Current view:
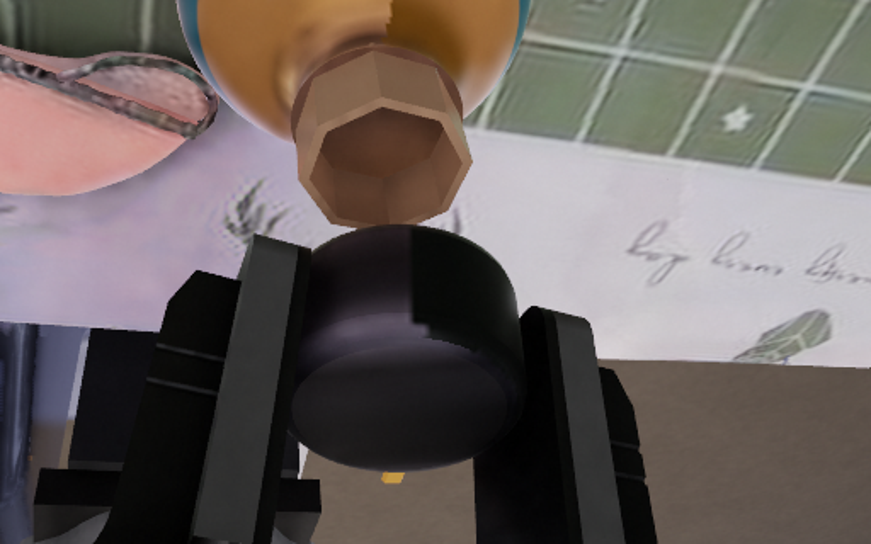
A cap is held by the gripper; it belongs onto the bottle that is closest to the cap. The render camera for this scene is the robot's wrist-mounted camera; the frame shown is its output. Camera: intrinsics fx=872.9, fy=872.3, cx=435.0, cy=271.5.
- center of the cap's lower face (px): (399, 299)
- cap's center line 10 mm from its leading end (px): (400, 360)
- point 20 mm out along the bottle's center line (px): (402, 271)
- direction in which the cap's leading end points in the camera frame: [-0.03, -0.72, 0.69]
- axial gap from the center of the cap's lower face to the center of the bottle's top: 20.0 mm
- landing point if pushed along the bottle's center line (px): (384, 199)
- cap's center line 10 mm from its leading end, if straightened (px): (409, 359)
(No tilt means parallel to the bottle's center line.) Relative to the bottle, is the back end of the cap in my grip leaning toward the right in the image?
No
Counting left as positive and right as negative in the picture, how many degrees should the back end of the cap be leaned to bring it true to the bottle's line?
-6°
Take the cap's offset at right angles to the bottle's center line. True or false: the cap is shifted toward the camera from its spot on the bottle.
False
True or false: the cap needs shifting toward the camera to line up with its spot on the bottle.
True
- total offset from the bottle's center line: 5.1 mm
